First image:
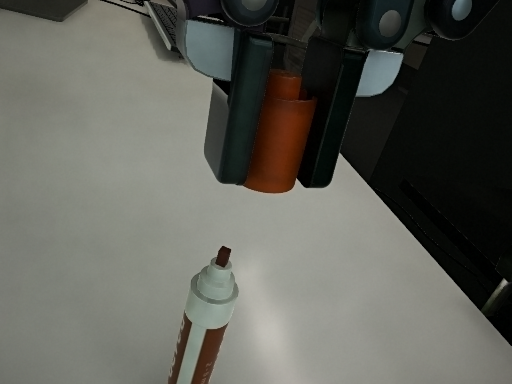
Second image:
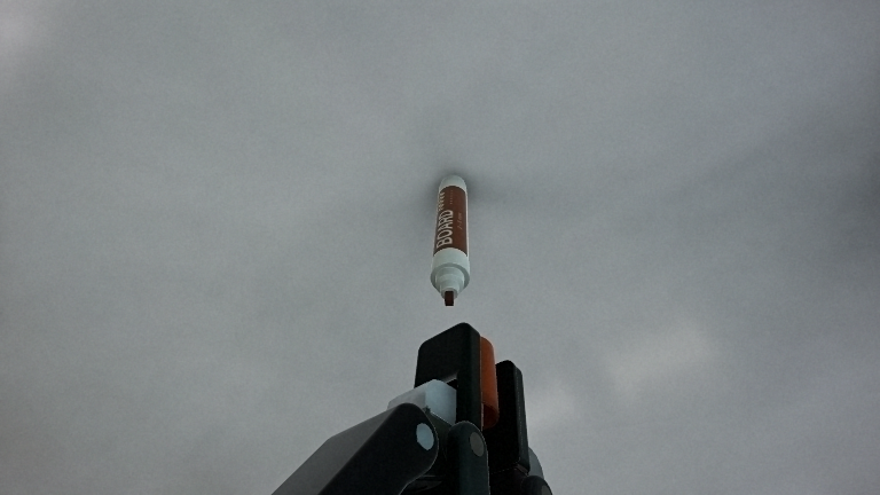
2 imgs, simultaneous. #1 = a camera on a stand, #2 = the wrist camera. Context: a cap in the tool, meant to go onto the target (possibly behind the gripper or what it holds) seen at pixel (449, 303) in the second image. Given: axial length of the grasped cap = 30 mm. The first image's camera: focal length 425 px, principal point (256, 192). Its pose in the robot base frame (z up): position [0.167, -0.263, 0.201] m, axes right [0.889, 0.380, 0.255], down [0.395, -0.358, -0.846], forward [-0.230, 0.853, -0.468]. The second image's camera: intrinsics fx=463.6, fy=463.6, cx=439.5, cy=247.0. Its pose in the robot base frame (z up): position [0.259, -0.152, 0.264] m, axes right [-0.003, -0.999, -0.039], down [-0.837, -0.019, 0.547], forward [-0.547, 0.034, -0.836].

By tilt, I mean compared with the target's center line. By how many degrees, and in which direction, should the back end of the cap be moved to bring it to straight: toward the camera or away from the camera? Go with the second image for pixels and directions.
6°, toward the camera

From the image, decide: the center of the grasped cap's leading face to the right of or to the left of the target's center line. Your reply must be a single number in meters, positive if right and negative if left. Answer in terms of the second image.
+0.007

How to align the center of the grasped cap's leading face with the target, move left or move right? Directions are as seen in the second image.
Left

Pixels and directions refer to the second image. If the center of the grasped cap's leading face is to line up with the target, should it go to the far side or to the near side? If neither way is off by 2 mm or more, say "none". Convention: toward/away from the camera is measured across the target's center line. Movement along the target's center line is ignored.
Far side

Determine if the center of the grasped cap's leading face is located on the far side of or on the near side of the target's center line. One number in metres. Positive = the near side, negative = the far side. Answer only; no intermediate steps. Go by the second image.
+0.007
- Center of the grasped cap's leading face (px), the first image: (263, 179)
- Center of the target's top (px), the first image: (225, 249)
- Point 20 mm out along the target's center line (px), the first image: (239, 200)
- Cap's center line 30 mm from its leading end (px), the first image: (284, 73)
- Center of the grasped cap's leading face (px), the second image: (467, 350)
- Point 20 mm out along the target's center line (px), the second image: (448, 336)
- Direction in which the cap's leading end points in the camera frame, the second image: [0.06, -0.63, 0.78]
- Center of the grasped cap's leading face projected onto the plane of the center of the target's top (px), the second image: (466, 289)
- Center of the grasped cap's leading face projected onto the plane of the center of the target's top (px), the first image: (235, 269)
